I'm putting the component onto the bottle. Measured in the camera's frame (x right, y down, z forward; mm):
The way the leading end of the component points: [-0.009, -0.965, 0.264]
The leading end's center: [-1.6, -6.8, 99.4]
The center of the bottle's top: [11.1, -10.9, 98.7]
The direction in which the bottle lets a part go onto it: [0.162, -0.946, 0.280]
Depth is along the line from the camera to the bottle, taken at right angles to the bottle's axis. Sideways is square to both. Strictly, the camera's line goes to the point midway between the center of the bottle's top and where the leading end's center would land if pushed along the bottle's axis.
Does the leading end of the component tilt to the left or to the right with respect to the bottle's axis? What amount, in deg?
10° left
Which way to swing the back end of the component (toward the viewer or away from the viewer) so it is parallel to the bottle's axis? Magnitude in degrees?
1° toward
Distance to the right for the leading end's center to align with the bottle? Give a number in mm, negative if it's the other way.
+11.9
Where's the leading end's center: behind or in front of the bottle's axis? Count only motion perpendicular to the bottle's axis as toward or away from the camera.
Behind
